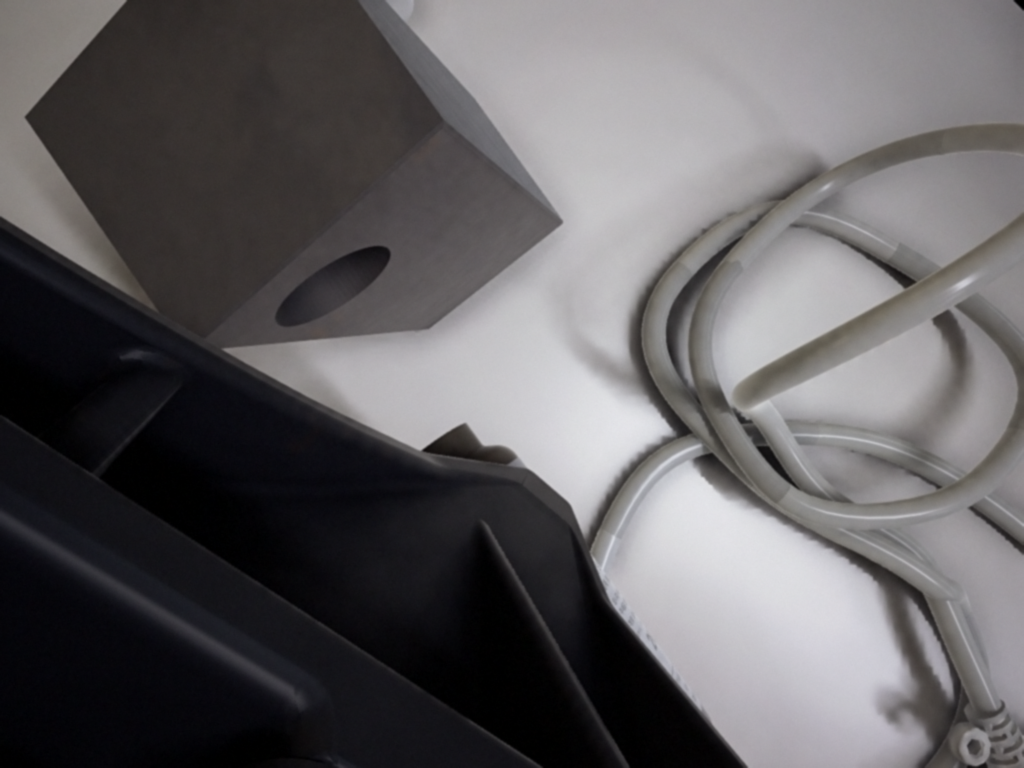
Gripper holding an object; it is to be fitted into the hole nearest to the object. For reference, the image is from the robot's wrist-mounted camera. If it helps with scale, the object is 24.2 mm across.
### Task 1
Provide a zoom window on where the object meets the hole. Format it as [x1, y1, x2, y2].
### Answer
[130, 160, 500, 530]
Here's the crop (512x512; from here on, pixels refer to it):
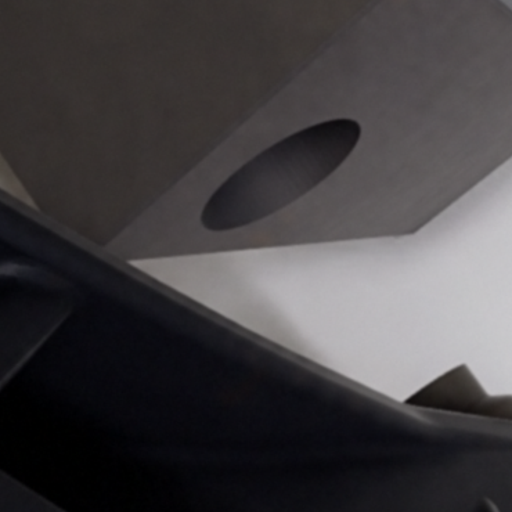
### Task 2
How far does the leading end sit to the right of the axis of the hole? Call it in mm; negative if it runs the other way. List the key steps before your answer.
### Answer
Leading end at [417, 399], hole at [283, 176]
Gap along the axis ≈ 35.6 mm
Pushed straight in, it lands at [265, 183]
Its miss has a component of 18.6 px to the left
Scale that way ≈ 7.45 px/mm
Offset = 18.6 / 7.45 = 2.5 mm
Final answer: -2.5
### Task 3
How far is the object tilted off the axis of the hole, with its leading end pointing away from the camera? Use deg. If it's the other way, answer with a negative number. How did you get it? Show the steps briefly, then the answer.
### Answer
If it were straight, the object would be seen about 88° from end-on
It's seen about 84° from end-on
Its tail end leans 88 - 84 = 4° nearer to the camera, so its leading end points further from the camera
Final answer: +4
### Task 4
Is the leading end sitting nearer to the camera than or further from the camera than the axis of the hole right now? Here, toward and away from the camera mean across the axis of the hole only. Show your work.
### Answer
Leading end at [417, 399], hole at [283, 176]
Gap along the axis ≈ 35.6 mm
Pushed straight in, it lands at [265, 183]
Its miss has a component of 3.8 px nearer to the camera
Scale that way ≈ 2.35 px/mm
Offset = 3.8 / 2.35 = 1.6 mm
Final answer: Nearer
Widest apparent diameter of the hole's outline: 186 px
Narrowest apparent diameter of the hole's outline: 58 px
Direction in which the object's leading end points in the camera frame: [-0.60, -0.80, 0.11]
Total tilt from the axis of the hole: 4 degrees
